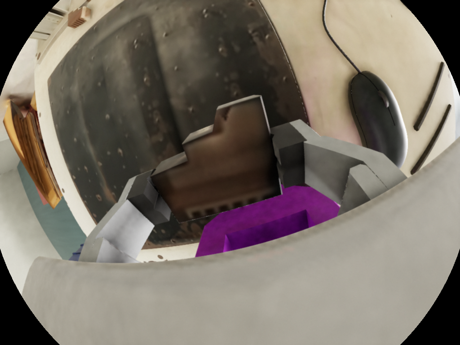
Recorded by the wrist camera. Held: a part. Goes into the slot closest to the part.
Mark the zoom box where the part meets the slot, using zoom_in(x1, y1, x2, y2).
zoom_in(120, 60, 380, 320)
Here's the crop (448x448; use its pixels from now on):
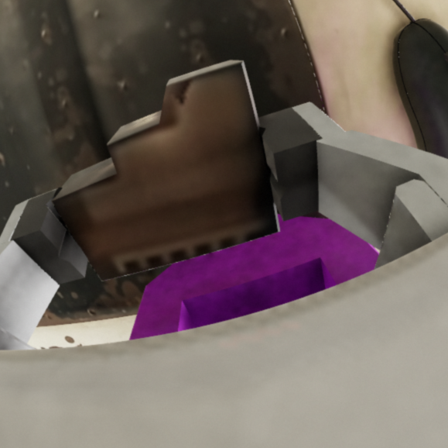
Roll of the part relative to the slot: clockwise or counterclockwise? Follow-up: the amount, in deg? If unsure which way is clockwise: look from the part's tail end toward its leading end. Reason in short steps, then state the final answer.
Across its leading end, its midline runs from (106, 264) to (272, 216)
Matched to the slot, that would run from (107, 262) to (273, 218)
So it's rolled about 2° counterclockwise
Answer: 2° counterclockwise
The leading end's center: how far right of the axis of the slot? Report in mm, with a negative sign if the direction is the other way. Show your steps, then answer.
Leading end at (185, 242), slot at (253, 297)
Gap along the axis ≈ 27.1 mm
Pushed straight in, it lands at (217, 313)
Its miss has a component of 39.4 px left
Scale that way ≈ 3.2 px/mm
Offset = 39.4 / 3.2 = 12.3 mm
Answer: -12.3
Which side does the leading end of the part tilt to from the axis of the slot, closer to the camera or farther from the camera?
Farther
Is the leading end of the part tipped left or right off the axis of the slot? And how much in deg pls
1° left
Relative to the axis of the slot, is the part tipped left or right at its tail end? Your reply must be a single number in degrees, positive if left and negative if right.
-1
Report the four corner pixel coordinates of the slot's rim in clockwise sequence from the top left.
(181, 300), (320, 257), (338, 287), (177, 335)
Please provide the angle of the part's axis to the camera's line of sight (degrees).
56
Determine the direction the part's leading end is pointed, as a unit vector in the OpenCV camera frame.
[0.32, 0.84, 0.43]
